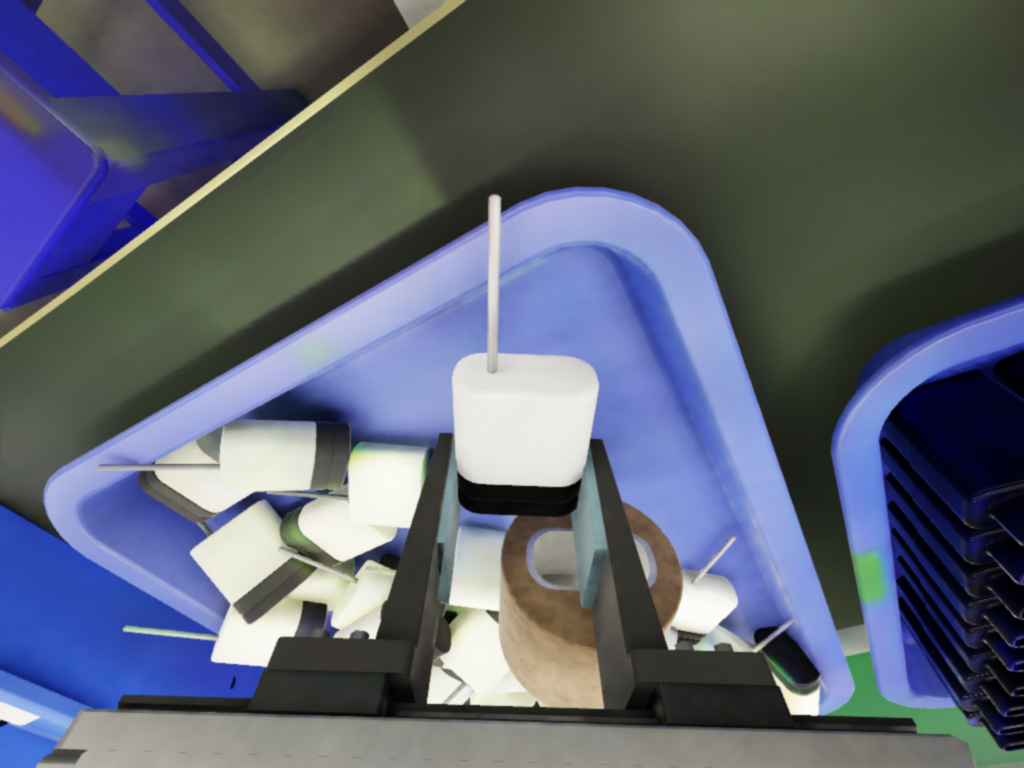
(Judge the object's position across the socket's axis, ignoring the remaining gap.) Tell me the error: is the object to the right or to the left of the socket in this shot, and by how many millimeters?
To the left, 27.1 millimeters
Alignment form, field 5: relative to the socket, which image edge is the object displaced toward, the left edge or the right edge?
Left edge
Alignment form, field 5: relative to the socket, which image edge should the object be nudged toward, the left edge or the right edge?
Right edge
